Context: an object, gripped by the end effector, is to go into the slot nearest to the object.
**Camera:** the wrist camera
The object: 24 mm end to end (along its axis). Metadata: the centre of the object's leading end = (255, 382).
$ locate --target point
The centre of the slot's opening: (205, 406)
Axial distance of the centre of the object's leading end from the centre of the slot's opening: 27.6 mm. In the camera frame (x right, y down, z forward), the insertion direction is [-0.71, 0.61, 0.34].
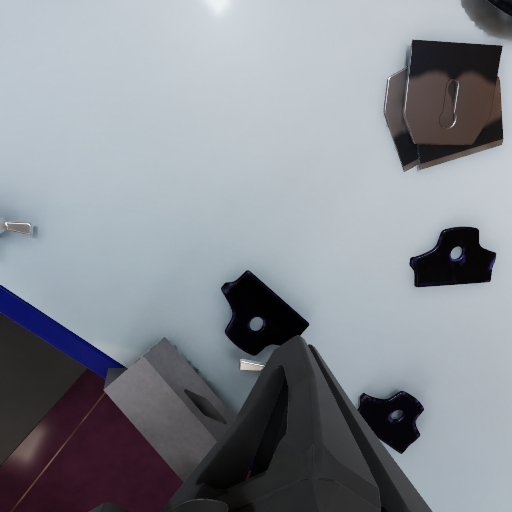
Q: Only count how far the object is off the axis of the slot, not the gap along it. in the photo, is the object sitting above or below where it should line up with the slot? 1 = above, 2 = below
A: 2
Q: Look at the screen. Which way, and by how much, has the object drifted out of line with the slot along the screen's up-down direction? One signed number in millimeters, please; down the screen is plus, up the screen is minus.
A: +3.9 mm
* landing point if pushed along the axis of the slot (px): (210, 414)
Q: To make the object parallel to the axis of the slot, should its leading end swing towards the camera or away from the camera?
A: towards
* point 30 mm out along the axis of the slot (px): (254, 370)
